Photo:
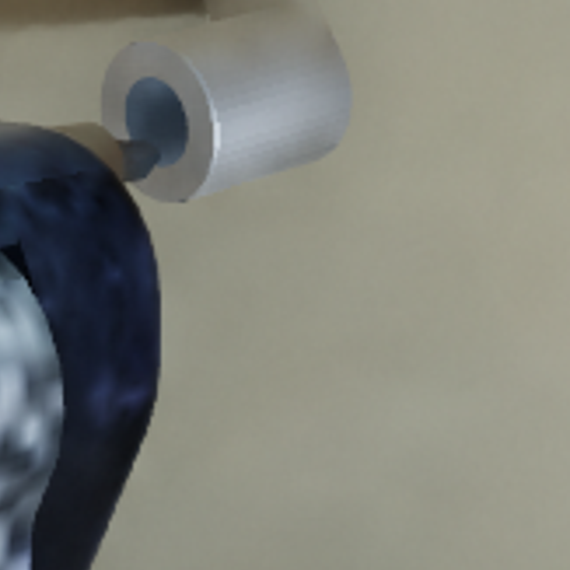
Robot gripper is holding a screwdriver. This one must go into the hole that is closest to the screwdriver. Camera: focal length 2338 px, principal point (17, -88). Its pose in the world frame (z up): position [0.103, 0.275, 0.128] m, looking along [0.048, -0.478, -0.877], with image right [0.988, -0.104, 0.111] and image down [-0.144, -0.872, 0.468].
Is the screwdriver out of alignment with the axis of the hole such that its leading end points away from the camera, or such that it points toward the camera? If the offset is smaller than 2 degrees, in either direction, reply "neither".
Away
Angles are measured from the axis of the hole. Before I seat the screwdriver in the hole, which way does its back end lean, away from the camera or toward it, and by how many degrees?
Toward the camera, by 9 degrees.
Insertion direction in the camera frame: [0.76, -0.14, 0.63]
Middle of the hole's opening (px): (155, 122)
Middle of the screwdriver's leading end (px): (157, 153)
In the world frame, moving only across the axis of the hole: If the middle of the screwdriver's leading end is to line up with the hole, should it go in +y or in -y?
+y
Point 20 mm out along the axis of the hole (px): (20, 159)
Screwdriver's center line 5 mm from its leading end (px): (129, 158)
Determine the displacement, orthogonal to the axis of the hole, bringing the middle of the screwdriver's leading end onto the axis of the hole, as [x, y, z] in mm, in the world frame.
[-1.2, 2.1, -2.8]
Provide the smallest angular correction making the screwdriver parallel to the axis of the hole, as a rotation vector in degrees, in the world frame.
[4, -5, 8]
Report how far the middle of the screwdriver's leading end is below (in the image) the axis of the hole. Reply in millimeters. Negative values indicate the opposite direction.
+3.4
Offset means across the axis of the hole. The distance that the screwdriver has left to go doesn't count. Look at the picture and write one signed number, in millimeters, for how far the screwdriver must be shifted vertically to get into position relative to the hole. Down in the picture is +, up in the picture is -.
-3.4 mm
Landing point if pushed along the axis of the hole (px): (171, 149)
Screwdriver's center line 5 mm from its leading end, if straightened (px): (124, 163)
